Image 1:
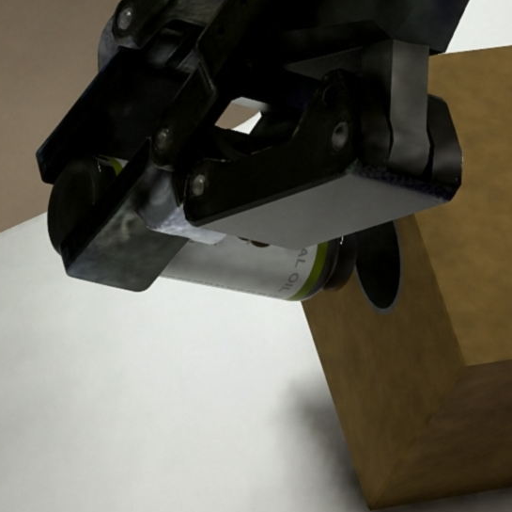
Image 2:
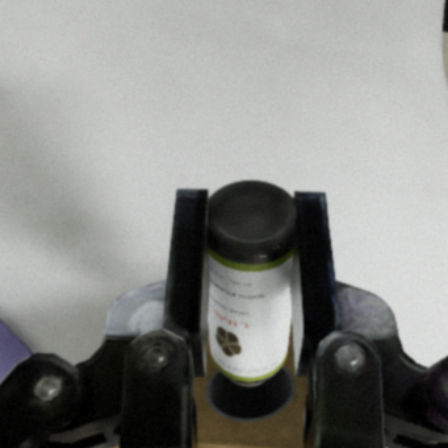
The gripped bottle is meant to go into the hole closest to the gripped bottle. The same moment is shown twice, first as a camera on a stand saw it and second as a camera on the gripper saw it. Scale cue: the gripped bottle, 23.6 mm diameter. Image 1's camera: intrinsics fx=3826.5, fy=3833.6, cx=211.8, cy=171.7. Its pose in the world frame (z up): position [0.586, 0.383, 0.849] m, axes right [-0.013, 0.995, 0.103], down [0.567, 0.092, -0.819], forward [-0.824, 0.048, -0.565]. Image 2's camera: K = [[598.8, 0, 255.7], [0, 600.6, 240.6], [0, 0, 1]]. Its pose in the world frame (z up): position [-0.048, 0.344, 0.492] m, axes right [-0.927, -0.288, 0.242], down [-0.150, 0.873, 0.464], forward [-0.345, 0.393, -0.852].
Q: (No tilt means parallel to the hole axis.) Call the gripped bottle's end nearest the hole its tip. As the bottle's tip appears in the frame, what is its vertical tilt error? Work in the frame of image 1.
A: Tip tilted down
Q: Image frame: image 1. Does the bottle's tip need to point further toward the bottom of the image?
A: No
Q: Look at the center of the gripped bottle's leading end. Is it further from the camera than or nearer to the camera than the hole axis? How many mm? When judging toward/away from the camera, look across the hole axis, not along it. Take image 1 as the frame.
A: 1 mm further
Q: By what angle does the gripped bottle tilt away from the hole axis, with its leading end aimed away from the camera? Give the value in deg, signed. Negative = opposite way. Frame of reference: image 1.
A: 12.8
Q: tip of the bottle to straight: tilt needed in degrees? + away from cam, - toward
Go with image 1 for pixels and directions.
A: -12.8°
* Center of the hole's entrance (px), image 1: (375, 249)
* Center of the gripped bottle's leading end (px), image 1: (336, 256)
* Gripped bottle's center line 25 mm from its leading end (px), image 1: (244, 238)
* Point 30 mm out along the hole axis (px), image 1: (253, 267)
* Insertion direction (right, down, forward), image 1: [0.93, -0.12, 0.35]
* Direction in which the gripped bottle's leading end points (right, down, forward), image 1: [0.84, 0.17, 0.52]
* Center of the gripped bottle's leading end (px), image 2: (248, 363)
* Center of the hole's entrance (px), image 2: (250, 387)
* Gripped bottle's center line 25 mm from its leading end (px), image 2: (249, 320)
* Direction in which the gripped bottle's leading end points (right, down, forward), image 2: [-0.02, 0.65, 0.76]
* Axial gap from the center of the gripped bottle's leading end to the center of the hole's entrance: 9 mm
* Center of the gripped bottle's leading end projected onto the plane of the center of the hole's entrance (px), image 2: (250, 386)
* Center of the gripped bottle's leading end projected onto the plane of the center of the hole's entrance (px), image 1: (375, 251)
